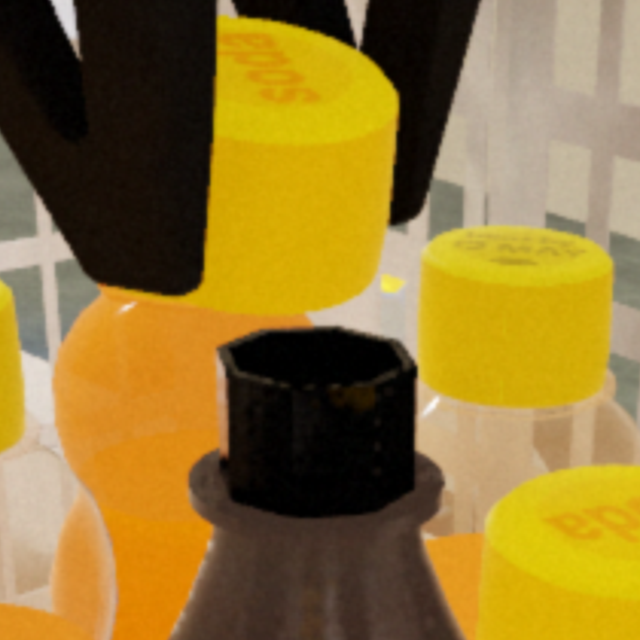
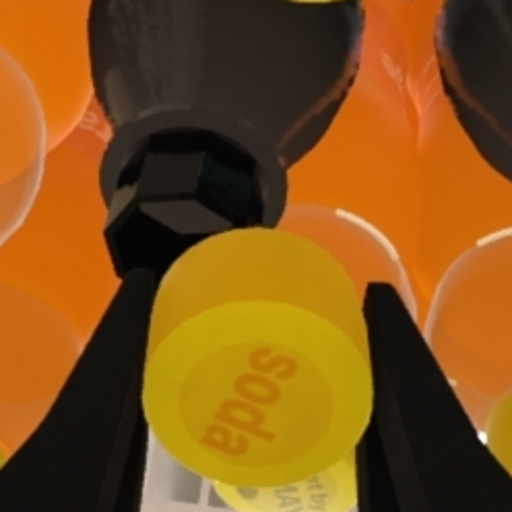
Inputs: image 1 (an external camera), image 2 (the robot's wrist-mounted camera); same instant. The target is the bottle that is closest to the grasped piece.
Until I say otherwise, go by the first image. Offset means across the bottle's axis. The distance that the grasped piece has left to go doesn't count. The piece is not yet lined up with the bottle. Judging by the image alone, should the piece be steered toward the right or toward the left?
Toward the right

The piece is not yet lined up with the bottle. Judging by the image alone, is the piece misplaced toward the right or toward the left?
Toward the left

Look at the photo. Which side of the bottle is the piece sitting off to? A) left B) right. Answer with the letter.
A

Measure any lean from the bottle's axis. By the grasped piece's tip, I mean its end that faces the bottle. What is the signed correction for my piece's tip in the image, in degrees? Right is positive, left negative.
5°

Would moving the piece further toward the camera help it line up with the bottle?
No

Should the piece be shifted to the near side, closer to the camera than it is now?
No

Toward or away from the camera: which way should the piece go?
Away from the camera

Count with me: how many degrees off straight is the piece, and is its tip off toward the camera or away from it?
12 degrees, away from the camera.

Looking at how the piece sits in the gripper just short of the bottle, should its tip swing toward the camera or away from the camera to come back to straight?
Its tip should swing 12° toward the camera.

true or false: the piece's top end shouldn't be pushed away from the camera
false
